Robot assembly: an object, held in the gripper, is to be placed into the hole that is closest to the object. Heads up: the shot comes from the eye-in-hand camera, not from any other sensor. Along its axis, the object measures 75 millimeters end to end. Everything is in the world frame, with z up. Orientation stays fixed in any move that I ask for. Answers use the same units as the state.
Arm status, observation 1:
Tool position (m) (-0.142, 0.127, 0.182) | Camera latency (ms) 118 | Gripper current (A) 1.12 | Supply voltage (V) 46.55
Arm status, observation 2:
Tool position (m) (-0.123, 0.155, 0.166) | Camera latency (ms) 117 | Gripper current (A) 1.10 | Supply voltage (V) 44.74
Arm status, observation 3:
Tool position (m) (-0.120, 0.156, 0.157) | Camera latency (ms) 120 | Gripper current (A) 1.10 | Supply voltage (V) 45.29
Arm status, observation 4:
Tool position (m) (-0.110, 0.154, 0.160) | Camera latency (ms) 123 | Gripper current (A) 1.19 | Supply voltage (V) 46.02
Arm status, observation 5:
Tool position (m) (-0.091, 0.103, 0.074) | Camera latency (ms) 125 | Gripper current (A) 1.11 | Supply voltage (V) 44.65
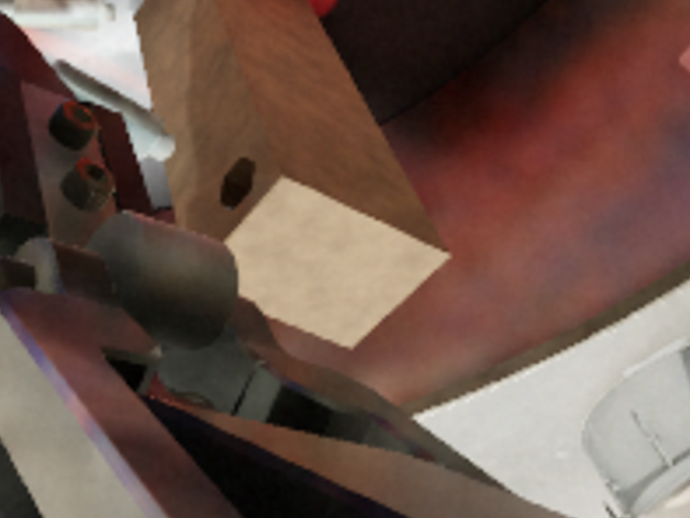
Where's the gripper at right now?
(-0.091, 0.103, 0.074)
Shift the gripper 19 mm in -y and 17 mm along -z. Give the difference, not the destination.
(0.000, -0.019, -0.017)
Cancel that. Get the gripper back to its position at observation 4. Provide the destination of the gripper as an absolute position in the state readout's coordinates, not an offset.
(-0.110, 0.154, 0.160)
